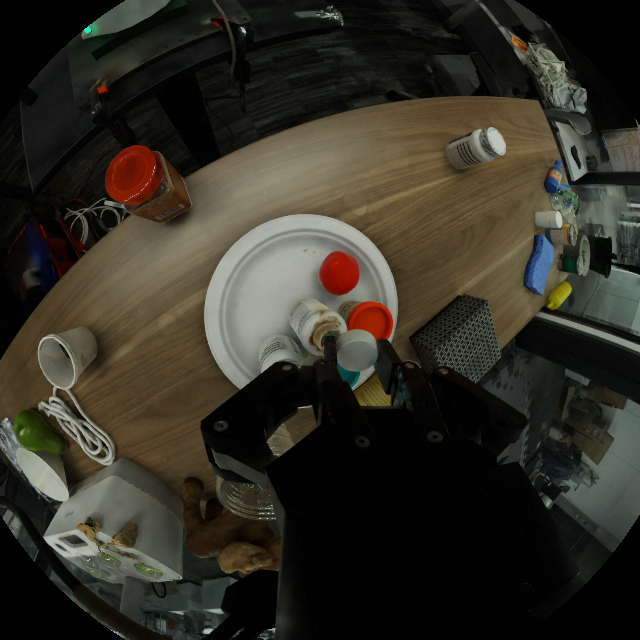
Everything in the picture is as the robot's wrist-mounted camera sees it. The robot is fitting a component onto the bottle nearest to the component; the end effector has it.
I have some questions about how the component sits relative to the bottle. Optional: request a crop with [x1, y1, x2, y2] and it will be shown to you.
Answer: [280, 260, 400, 380]
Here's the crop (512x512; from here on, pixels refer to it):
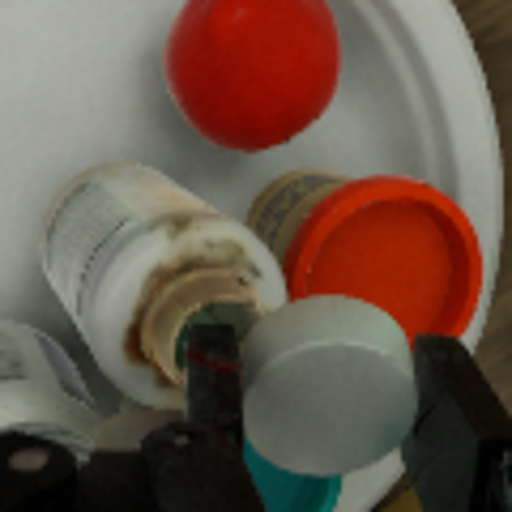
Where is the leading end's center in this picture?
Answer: [322, 365]
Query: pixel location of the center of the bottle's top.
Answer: [224, 350]
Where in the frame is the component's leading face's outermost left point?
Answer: [235, 359]
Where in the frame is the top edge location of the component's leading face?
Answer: [329, 293]
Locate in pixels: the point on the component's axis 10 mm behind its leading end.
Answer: [328, 408]
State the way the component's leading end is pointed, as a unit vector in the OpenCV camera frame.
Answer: [0.02, -0.54, 0.84]
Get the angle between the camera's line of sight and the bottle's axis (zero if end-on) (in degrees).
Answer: 26 degrees
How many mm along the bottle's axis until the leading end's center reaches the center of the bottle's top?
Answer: 37 mm
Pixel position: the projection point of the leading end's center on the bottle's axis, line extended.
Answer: [294, 426]
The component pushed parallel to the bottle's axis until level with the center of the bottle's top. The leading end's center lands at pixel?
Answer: [247, 299]
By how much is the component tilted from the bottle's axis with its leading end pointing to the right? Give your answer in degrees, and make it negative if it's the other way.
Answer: 15
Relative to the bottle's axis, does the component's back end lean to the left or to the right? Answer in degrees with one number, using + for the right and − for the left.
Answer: -15
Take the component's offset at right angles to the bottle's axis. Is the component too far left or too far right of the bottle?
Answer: right
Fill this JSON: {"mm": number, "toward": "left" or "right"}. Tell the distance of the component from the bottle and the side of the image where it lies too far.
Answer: {"mm": 4, "toward": "right"}
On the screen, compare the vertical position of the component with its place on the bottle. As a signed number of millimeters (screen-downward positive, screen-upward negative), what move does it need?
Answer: +10 mm
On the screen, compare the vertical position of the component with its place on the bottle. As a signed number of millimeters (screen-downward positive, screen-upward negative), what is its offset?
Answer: -10 mm
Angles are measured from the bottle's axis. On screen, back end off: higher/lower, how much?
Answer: Lower, 18°
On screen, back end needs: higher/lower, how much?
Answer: Higher, 18°
